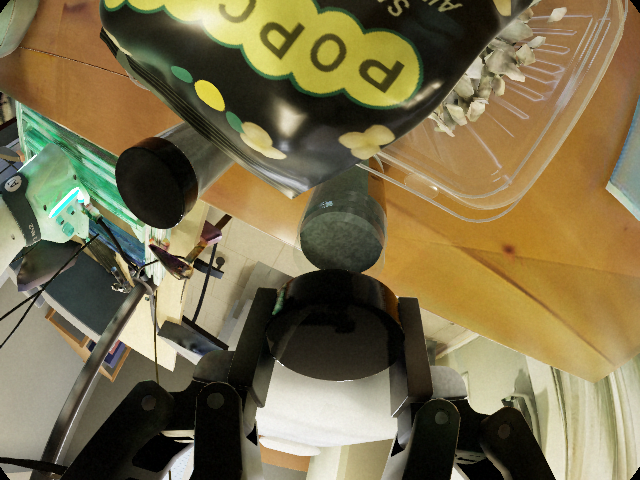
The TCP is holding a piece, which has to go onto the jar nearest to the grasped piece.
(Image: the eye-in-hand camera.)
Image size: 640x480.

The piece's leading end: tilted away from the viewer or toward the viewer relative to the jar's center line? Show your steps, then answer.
Leading end at (335, 318)
10 mm back along its center line: (334, 342)
If it were straight, that would be at (331, 343)
The difference has a component of 1.7 px toward the viewer
At about 1.5 px/mm, that's 1.7 / 1.5 = 1.1 mm
Its back end leans asin(1.1 / 10) = 6° that way, so its leading end points away from the viewer
Final answer: away
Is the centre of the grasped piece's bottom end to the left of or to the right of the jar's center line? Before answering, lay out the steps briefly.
Leading end at (335, 318), jar at (340, 246)
Gap along the axis ≈ 38.3 mm
Pushed straight on, it lands at (346, 247)
Its miss has a component of 6.4 px to the right
Scale that way ≈ 2.26 px/mm
Offset = 6.4 / 2.26 = 2.8 mm
Final answer: right
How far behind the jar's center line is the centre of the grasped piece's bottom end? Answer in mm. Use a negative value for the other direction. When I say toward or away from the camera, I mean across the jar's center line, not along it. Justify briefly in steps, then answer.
Leading end at (335, 318), jar at (340, 246)
Gap along the axis ≈ 38.3 mm
Pushed straight on, it lands at (346, 247)
Its miss has a component of 0.5 px toward the viewer
Scale that way ≈ 1.72 px/mm
Offset = 0.5 / 1.72 = 0.3 mm
Final answer: -0.3
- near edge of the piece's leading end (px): (344, 268)
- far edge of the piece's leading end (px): (329, 353)
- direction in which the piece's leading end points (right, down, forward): [0.09, -0.54, 0.84]
